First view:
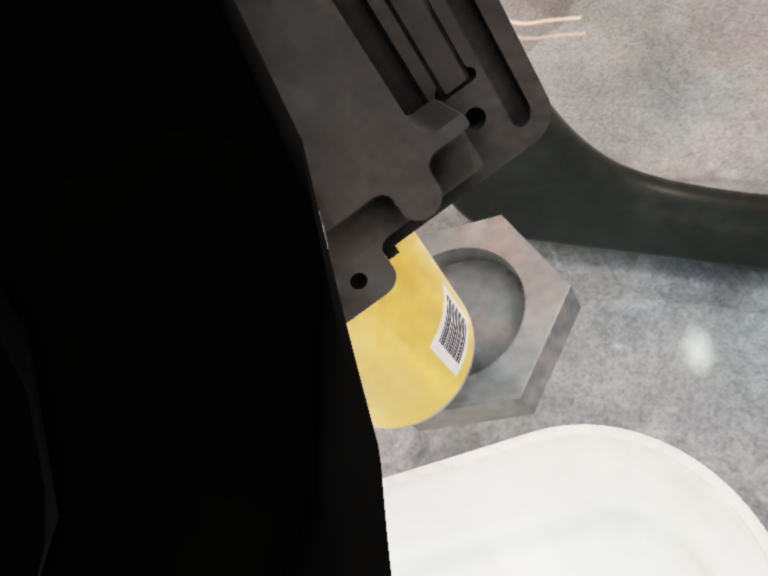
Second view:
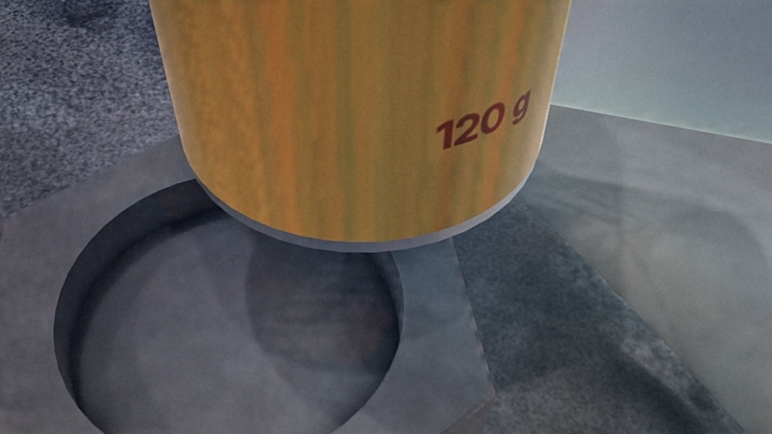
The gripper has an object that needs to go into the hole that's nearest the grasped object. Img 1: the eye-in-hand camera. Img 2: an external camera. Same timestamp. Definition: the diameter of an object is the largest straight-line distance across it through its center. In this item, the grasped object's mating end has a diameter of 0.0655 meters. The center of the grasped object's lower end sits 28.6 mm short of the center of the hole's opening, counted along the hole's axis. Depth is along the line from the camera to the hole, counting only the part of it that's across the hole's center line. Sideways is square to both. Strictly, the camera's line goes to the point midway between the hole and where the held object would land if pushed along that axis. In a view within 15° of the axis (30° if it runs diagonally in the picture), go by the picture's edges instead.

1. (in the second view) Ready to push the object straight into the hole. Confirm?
No. Swing the object's top 2.1° right and 5.3° towards the camera, pivoting on its leading end. Shift the object 26 mm left and 19 mm towards the camera. Then push it straight in.
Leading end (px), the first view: (397, 350)
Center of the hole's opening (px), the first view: (452, 310)
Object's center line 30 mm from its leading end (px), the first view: (368, 322)
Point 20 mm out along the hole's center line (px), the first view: (436, 290)
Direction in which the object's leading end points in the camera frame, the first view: [0.37, 0.42, 0.83]
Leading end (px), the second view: (363, 120)
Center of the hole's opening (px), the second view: (233, 300)
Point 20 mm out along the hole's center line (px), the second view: (222, 238)
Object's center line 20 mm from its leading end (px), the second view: (362, 26)
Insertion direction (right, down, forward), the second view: [-0.06, 0.62, 0.78]
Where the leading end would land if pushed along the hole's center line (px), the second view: (358, 216)
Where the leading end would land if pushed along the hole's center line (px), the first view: (424, 375)
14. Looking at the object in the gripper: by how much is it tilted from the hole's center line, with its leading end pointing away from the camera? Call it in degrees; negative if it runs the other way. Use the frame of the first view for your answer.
5.6
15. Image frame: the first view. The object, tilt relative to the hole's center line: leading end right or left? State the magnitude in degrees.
Left, 1.2°
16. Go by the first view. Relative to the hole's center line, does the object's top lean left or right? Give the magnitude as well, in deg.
Right, 1.2°
